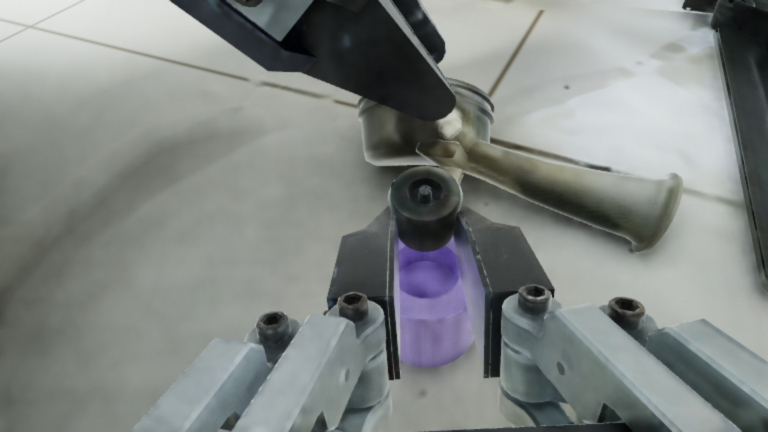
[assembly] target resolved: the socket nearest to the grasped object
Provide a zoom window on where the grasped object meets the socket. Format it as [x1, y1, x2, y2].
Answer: [330, 120, 560, 350]
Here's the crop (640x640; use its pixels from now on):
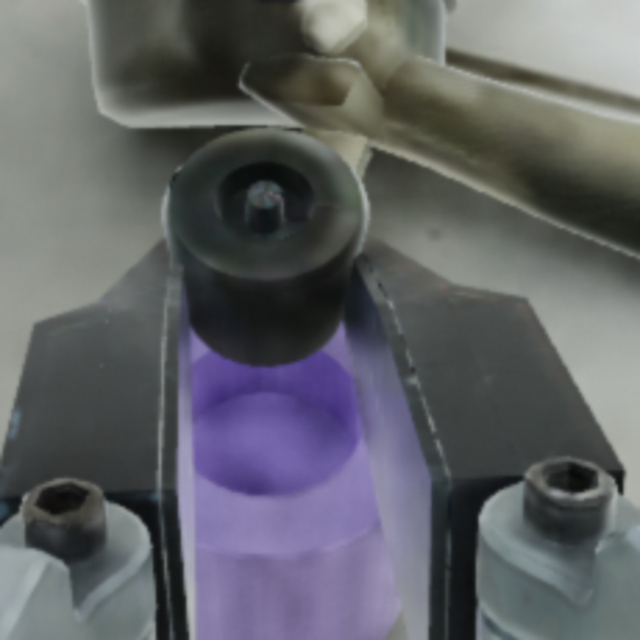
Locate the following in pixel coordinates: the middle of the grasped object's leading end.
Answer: (264, 304)
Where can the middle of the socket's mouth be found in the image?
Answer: (265, 412)
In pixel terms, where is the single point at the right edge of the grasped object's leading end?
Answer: (345, 303)
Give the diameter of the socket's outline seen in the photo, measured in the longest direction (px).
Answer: 195
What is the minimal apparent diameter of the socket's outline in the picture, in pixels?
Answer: 159
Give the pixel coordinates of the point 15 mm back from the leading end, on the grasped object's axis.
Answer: (264, 223)
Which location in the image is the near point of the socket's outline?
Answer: (267, 496)
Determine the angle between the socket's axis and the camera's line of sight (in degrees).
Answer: 35
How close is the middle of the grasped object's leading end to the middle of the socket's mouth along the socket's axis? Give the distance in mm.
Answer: 17.1 mm
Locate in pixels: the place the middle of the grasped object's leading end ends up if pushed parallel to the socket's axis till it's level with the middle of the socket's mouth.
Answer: (266, 394)
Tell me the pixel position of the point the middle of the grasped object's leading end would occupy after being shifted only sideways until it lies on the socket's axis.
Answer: (263, 322)
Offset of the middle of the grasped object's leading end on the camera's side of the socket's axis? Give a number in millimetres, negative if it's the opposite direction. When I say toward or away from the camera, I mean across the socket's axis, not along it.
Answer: -2.6
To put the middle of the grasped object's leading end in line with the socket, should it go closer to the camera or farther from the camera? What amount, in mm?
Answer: 2.6 mm closer
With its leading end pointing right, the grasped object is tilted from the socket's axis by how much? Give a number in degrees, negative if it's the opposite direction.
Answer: -1
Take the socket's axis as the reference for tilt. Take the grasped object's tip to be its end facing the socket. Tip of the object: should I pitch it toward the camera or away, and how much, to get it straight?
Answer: Toward, 7°
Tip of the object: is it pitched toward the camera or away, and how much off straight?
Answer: Away, 7°
